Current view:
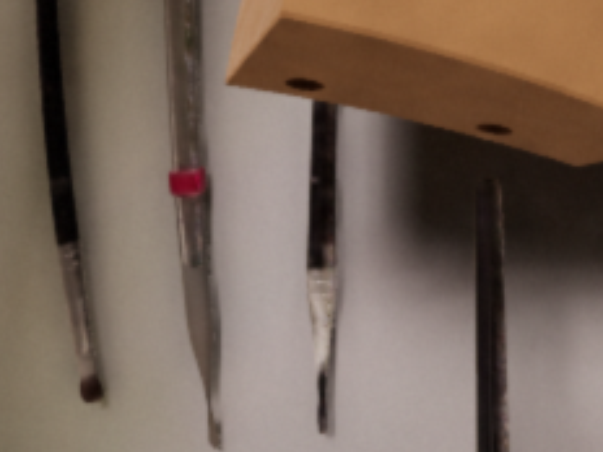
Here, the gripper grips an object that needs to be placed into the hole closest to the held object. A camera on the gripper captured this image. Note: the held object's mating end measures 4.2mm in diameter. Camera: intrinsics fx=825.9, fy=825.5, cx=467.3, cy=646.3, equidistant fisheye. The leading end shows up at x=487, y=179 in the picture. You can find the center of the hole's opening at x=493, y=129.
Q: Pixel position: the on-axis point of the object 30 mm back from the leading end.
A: x=491, y=373
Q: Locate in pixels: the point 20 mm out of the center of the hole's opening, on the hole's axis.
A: x=473, y=259
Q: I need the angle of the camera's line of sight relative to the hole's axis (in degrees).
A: 73.9°
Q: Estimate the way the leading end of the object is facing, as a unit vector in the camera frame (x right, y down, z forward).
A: [-0.01, -0.99, -0.10]
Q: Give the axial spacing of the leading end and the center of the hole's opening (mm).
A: 7.3 mm
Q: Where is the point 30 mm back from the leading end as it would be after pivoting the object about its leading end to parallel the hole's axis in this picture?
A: x=457, y=376
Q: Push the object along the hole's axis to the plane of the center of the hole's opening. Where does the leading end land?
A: x=494, y=133
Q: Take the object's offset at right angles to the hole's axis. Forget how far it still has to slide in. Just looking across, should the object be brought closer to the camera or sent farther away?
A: closer
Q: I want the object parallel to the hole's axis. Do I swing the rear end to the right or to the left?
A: Left
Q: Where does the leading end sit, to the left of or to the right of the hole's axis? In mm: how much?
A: Right, 0.2 mm
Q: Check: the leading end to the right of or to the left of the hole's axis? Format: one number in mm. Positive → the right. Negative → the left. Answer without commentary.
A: 0.2
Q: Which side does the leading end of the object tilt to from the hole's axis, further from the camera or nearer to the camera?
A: Further
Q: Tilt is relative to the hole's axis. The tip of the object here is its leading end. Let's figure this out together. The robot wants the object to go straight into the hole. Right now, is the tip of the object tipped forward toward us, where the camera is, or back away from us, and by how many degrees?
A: Back away from us, 14.2 degrees.
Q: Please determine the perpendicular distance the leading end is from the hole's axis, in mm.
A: 2.2 mm
